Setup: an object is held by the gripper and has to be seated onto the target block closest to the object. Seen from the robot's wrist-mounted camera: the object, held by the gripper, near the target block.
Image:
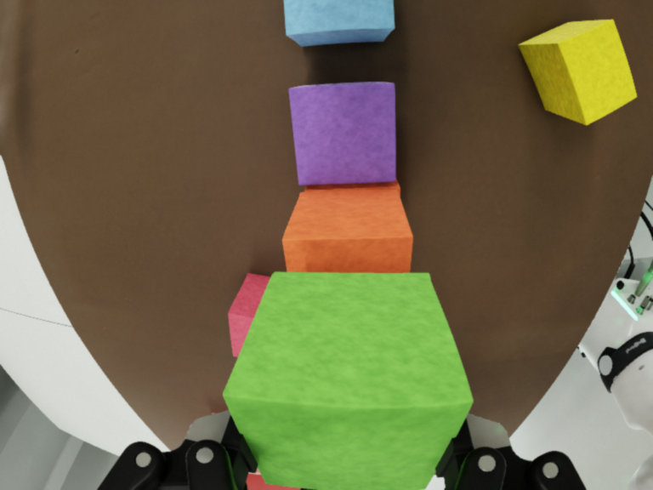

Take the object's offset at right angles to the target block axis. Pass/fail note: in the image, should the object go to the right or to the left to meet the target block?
To the left
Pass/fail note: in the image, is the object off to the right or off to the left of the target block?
Off to the right
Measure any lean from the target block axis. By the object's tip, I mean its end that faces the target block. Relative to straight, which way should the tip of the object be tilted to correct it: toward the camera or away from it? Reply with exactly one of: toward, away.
toward
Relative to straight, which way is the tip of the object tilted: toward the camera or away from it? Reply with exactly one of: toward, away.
away
